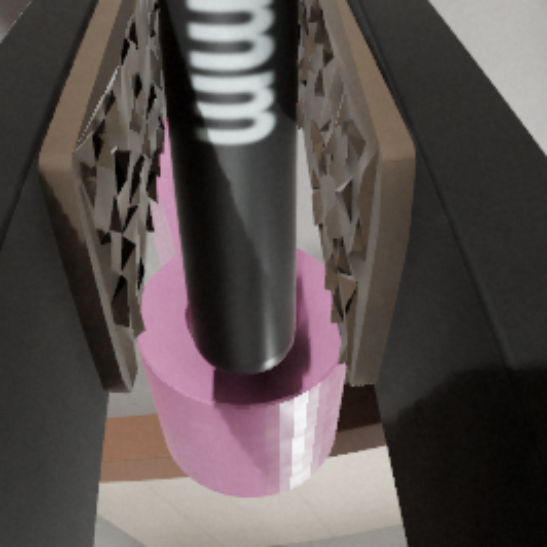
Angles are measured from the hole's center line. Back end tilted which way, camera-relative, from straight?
Away from the camera.
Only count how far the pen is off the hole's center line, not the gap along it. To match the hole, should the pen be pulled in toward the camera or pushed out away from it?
Pushed out
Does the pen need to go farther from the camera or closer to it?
Farther from the camera, by 7.5 mm.
